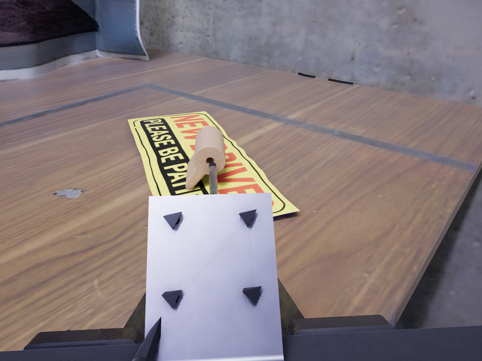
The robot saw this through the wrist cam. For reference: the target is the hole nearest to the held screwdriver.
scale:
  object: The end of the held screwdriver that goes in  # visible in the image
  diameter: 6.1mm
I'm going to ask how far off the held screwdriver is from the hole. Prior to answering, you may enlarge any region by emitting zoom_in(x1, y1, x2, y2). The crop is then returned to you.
zoom_in(170, 100, 270, 200)
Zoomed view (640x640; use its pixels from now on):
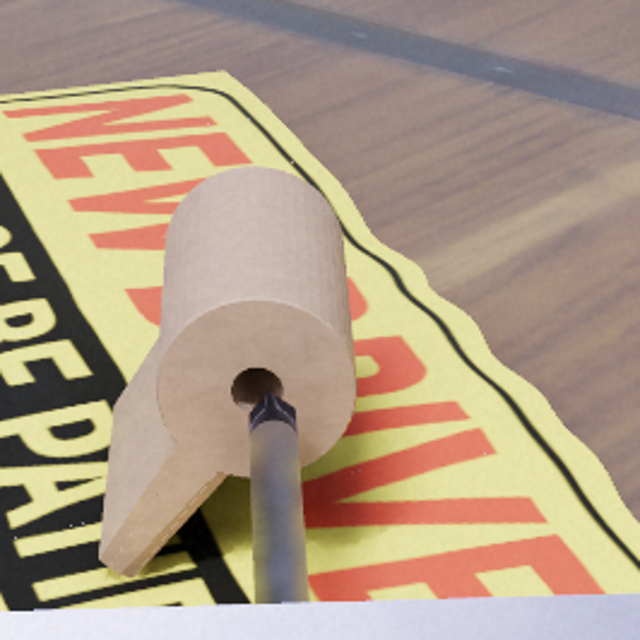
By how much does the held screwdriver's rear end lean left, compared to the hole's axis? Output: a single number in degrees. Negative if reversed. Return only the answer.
0
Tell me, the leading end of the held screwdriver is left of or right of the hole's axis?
right
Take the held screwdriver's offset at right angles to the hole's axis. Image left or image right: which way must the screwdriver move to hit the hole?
Image left
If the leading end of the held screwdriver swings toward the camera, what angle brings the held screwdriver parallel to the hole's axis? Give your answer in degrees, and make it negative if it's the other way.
3
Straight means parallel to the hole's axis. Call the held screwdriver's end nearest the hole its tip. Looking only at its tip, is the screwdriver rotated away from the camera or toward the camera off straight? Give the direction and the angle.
Away from the camera, 3°
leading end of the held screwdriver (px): (271, 398)
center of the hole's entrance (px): (257, 390)
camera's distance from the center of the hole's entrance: 31.8 cm
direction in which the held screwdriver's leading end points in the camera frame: [-0.08, -0.43, 0.90]
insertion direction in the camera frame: [-0.08, -0.48, 0.87]
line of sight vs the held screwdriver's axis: 23°
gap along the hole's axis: 2.5 mm
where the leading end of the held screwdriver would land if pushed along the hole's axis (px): (271, 389)
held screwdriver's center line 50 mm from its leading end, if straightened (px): (276, 597)
